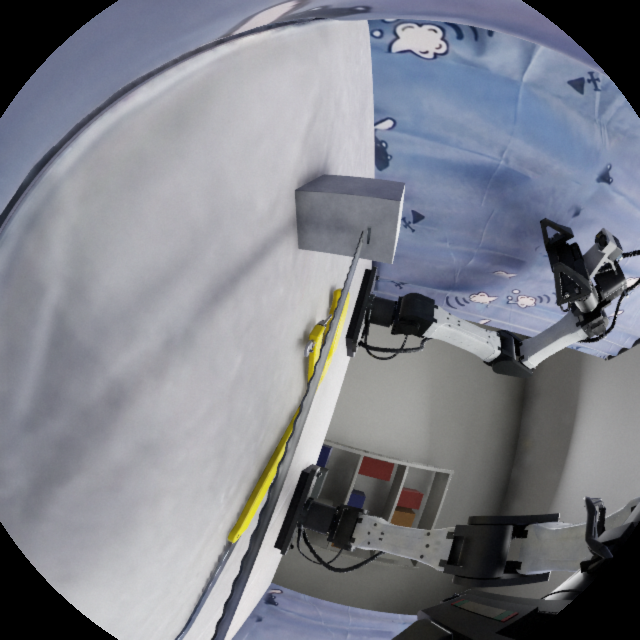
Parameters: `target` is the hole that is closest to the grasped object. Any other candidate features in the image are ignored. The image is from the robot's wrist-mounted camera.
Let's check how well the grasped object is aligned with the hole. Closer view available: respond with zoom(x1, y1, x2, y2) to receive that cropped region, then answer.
zoom(310, 180, 410, 280)
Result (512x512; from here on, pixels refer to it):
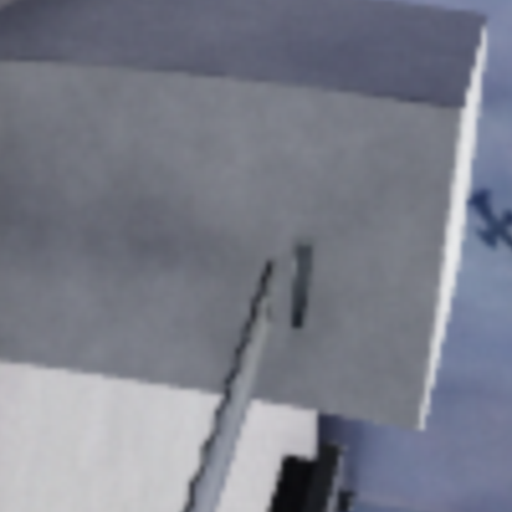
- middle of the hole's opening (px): [299, 286]
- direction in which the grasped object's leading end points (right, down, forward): [0.27, -0.66, 0.70]
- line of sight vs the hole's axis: 25°
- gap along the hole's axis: 2.1 mm
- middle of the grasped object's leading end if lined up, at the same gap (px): [296, 292]
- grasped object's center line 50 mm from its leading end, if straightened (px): [168, 488]
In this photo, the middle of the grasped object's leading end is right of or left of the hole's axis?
left
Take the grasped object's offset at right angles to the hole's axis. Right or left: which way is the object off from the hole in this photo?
It's off to the left.
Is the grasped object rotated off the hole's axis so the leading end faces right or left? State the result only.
left
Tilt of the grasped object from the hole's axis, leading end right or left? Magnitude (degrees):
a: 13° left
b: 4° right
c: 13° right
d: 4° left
d
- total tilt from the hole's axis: 4°
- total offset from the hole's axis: 2.8 mm
